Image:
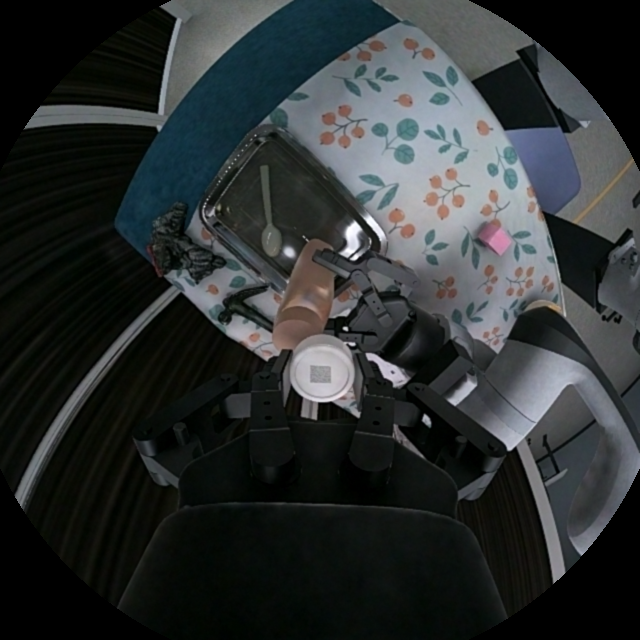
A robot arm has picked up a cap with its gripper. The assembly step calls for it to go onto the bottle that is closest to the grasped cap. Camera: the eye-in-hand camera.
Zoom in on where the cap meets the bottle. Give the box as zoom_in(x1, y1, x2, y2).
zoom_in(230, 240, 420, 430)
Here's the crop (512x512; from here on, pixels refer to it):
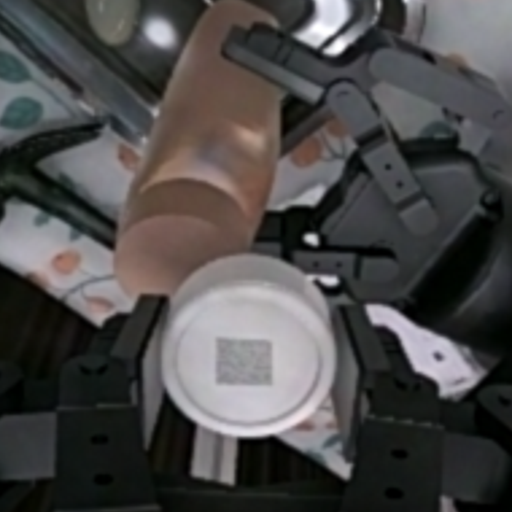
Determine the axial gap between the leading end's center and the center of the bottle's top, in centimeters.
1.7 cm
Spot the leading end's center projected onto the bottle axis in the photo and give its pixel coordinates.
(170,314)
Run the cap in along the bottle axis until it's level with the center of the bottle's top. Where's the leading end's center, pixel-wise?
(251,287)
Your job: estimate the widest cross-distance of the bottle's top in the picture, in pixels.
137 px
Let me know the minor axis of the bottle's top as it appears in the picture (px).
105 px
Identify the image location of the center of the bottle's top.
(179,271)
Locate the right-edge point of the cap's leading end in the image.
(329,341)
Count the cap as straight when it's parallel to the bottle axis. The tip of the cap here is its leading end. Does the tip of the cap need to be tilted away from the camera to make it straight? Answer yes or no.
no
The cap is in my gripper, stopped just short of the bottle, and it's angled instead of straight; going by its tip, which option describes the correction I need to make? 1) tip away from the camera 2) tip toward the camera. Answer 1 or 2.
2
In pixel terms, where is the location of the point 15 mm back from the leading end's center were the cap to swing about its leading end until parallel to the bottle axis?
(245,375)
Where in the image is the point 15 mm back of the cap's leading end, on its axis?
(247,359)
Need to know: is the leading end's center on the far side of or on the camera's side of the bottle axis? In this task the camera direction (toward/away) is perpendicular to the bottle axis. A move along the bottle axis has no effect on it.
Far side
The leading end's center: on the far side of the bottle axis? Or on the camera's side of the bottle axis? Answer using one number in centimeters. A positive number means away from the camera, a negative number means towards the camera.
0.2
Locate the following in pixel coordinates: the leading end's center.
(248,331)
